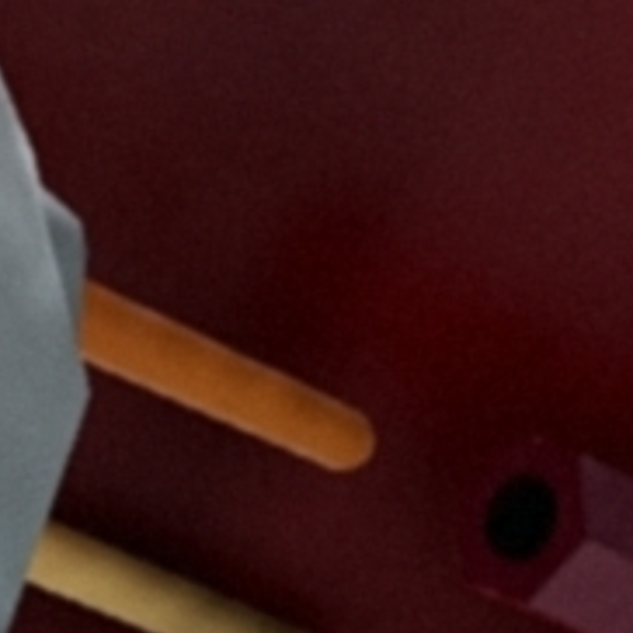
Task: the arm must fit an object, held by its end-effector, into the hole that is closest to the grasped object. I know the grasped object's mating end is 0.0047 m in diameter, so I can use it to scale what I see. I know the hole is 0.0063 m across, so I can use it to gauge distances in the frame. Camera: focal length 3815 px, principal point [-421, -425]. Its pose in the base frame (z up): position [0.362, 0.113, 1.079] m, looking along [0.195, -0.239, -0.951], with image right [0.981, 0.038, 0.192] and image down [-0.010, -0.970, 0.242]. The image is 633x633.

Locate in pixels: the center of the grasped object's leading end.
[356, 444]
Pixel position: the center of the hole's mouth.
[520, 517]
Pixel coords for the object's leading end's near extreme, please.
[378, 454]
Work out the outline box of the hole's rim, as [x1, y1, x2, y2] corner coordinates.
[484, 472, 557, 563]
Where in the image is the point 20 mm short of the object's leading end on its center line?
[169, 358]
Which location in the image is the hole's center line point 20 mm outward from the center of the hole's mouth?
[322, 426]
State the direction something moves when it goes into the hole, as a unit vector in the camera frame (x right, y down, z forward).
[0.78, 0.42, 0.47]
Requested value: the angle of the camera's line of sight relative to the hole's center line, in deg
44°
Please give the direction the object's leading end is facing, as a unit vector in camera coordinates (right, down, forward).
[0.73, 0.41, 0.55]
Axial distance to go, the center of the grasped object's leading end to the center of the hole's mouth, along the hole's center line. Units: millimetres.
10.3 mm
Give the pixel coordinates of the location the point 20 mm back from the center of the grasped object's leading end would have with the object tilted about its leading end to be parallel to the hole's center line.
[152, 351]
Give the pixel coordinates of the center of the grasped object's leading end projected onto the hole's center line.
[420, 471]
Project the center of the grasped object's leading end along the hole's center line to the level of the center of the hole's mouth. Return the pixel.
[455, 490]
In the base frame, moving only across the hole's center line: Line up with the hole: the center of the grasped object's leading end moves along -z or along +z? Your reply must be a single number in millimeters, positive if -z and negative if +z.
-6.2
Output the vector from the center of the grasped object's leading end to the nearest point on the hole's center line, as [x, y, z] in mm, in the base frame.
[2.0, 1.0, 6.2]
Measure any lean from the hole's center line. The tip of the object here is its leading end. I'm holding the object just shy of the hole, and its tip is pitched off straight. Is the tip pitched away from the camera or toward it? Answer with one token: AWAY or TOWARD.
AWAY
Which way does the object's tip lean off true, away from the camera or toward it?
Away
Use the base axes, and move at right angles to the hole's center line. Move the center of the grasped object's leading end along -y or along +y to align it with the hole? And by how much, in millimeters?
+y, 1.0 mm
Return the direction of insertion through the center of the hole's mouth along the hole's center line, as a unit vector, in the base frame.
[0.85, -0.49, -0.20]
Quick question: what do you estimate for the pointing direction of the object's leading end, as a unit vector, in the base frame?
[0.82, -0.50, -0.28]
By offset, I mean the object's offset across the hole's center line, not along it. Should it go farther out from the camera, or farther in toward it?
Farther in toward the camera, 6.6 mm.
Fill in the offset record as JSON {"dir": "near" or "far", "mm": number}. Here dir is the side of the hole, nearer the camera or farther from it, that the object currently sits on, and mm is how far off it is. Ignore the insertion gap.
{"dir": "far", "mm": 6.6}
